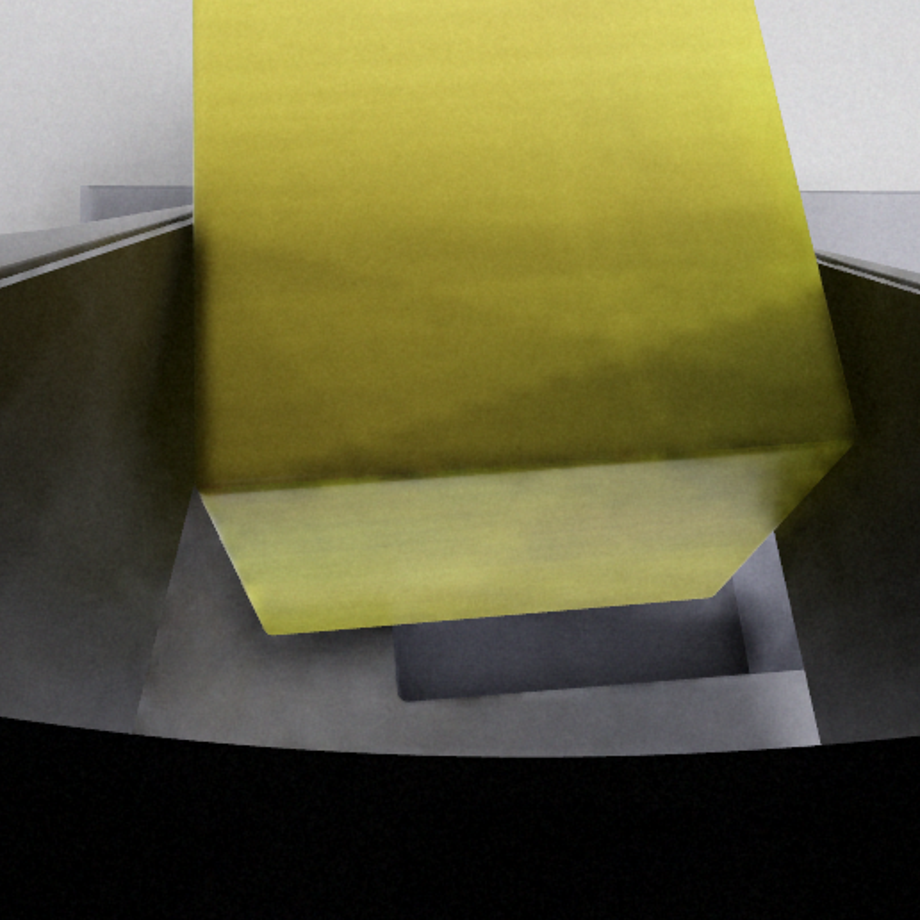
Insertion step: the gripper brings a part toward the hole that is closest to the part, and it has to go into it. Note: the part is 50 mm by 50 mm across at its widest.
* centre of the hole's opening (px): (600, 456)
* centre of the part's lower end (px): (471, 407)
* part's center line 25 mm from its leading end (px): (483, 313)
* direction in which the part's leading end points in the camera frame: [-0.04, 0.42, 0.91]
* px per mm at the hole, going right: 7.7
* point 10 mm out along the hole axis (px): (624, 430)
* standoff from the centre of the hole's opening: 7 mm
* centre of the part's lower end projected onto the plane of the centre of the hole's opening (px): (460, 427)
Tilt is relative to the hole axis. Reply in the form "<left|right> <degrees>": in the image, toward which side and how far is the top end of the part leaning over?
left 8.4
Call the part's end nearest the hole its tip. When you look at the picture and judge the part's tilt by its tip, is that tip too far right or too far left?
The tip is too far right.
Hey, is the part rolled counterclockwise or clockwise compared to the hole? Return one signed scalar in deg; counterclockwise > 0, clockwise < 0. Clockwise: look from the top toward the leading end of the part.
-0.6
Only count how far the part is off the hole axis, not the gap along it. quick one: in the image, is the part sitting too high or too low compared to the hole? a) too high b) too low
a
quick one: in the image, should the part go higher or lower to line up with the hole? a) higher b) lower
b
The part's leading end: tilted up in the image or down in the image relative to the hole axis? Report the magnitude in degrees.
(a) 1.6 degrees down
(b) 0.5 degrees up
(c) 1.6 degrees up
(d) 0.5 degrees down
a
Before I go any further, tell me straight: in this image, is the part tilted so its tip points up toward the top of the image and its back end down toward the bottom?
No
